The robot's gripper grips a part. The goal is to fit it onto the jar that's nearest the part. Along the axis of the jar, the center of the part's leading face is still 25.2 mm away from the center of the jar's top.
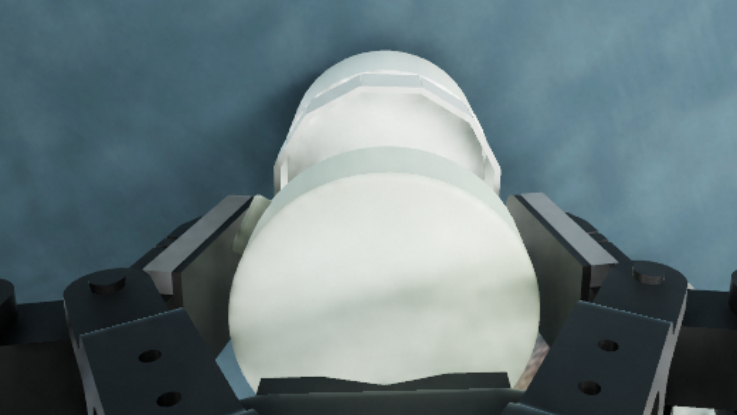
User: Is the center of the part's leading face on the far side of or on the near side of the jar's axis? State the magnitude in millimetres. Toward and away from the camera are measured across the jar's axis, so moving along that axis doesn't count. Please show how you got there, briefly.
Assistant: Leading end at [387, 277], jar at [388, 196]
Gap along the axis ≈ 25.2 mm
Pushed straight on, it lands at [384, 223]
Its miss has a component of 27.0 px to the far side
Scale that way ≈ 4.1 px/mm
Offset = 27.0 / 4.1 = 6.6 mm
Answer: far side, 6.6 mm

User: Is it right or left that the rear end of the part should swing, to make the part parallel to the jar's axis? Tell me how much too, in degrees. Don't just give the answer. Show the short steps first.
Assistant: Leading end at [387, 277]
10 mm back along its center line: [386, 303]
If it were straight, that would be at [388, 303]
The difference has a component of 1.3 px left
At about 5.58 px/mm, that's 1.3 / 5.58 = 0.2 mm
Its rear end leans asin(0.2 / 10) = 1° that way, so its leading end points right
Answer: right, 1 degree

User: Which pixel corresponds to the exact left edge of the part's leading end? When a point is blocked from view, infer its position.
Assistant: [246, 285]

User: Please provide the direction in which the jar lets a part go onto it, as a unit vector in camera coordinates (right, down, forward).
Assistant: [-0.10, -0.26, 0.96]

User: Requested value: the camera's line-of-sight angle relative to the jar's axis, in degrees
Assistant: 22 degrees

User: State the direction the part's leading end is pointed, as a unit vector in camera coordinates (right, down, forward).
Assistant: [-0.07, -0.25, 0.96]
